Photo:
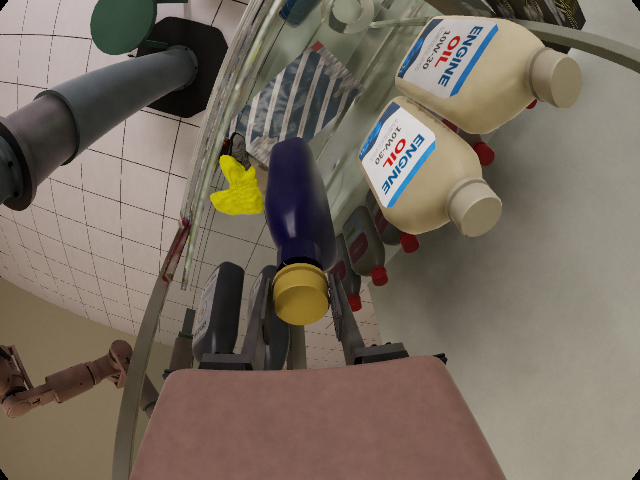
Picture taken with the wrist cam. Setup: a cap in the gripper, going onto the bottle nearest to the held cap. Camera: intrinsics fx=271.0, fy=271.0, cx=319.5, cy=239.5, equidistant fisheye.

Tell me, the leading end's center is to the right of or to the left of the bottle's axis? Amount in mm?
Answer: 0.2 mm left

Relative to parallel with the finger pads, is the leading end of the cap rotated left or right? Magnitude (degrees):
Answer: 0 degrees

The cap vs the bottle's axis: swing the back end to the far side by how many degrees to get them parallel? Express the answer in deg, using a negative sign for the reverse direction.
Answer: 14

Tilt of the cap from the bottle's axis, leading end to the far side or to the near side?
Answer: Far side

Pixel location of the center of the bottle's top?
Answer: [299, 272]

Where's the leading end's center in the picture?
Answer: [300, 286]

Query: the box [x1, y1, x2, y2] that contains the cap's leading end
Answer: [272, 263, 328, 307]

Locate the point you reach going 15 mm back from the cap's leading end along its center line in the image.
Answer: [301, 298]

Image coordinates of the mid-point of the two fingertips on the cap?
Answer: [300, 288]

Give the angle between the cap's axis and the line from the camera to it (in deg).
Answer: 38

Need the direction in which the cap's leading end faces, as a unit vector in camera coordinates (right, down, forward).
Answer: [-0.09, -0.47, 0.88]

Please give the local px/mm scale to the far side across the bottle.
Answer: 0.8

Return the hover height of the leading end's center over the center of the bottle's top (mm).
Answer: 15.0

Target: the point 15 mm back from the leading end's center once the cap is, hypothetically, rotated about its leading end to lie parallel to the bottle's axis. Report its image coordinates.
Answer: [301, 301]
